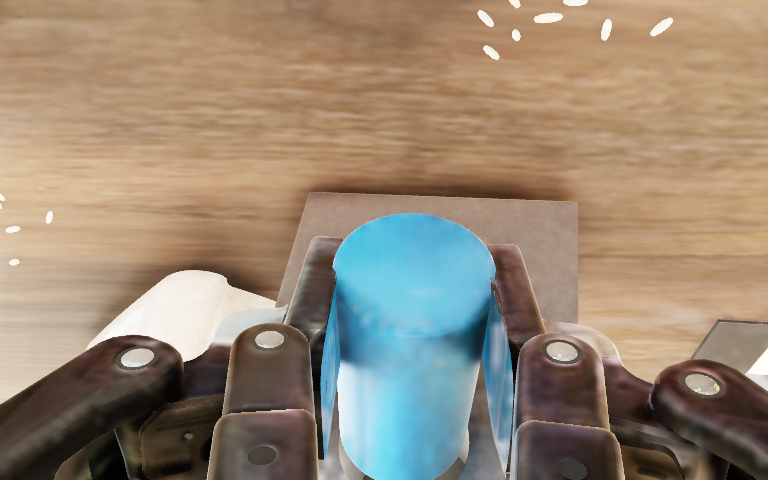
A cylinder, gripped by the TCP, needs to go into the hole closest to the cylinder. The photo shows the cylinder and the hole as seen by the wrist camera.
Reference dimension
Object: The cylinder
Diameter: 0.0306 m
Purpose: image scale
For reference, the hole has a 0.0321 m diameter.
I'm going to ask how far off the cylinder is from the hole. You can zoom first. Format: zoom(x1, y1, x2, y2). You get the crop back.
zoom(260, 100, 640, 480)
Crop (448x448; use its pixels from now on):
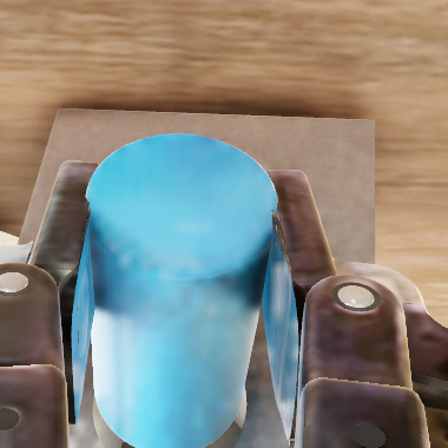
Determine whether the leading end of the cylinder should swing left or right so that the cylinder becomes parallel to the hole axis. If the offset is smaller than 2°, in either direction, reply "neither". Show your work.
Leading end at (168, 386)
50 mm back along its center line: (180, 234)
If it were straight, that would be at (136, 254)
The difference has a component of 48.3 px right
At about 6.13 px/mm, that's 48.3 / 6.13 = 7.9 mm
Its tail end leans asin(7.9 / 50) = 9° that way, so its leading end points left
Final answer: Right
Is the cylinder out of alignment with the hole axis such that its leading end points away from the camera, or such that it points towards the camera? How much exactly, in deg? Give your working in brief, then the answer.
Leading end at (168, 386)
50 mm back along its center line: (180, 234)
If it were straight, that would be at (136, 254)
The difference has a component of 11.6 px away from the camera
At about 5.09 px/mm, that's 11.6 / 5.09 = 2.3 mm
Its tail end leans asin(2.3 / 50) = 3° that way, so its leading end points towards the camera
Final answer: 3° towards
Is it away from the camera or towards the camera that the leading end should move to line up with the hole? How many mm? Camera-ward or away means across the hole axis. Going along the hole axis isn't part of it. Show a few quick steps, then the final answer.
Leading end at (168, 386), hole at (169, 402)
Gap along the axis ≈ 3.6 mm
Pushed straight in, it lands at (170, 393)
Its miss has a component of 7.8 px away from the camera
Scale that way ≈ 4.51 px/mm
Offset = 7.8 / 4.51 = 1.7 mm
Final answer: 1.7 mm towards
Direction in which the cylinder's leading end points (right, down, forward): [-0.02, 0.69, 0.73]
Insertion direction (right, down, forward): [0.12, 0.62, 0.77]
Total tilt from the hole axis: 9°
